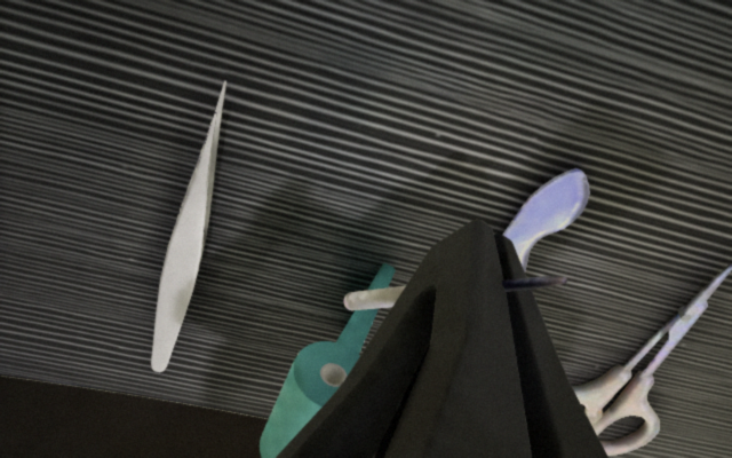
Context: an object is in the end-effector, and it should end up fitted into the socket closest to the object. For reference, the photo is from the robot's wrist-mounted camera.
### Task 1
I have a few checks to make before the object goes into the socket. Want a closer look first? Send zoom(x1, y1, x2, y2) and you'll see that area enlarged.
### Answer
zoom(250, 160, 510, 420)
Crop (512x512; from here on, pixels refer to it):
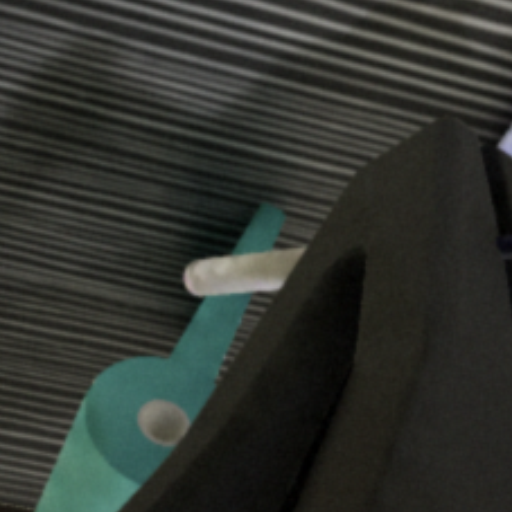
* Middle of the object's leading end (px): [198, 277]
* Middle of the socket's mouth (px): [164, 422]
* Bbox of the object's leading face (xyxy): [182, 259, 214, 296]
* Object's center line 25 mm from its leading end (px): [303, 267]
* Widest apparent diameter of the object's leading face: 36 px
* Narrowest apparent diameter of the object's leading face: 32 px
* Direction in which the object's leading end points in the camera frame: [-0.44, 0.13, 0.89]
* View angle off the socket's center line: 39.2 degrees
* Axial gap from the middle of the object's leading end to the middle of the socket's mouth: 19.3 mm
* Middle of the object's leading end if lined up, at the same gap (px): [213, 324]
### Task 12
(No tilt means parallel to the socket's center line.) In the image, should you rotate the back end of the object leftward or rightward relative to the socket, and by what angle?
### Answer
Leftward, 21.9°
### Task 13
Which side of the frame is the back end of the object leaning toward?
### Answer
Right
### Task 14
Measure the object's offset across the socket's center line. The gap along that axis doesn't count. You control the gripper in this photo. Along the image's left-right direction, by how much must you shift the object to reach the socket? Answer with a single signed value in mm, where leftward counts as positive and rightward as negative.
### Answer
-3.8 mm
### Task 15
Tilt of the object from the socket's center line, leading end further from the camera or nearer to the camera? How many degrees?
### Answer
30.4 degrees further
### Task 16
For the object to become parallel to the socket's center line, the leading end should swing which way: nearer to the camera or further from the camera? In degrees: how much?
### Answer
30.4 degrees nearer
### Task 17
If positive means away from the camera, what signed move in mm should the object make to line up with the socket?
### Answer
-5.6 mm
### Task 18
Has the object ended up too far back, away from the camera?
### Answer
Yes
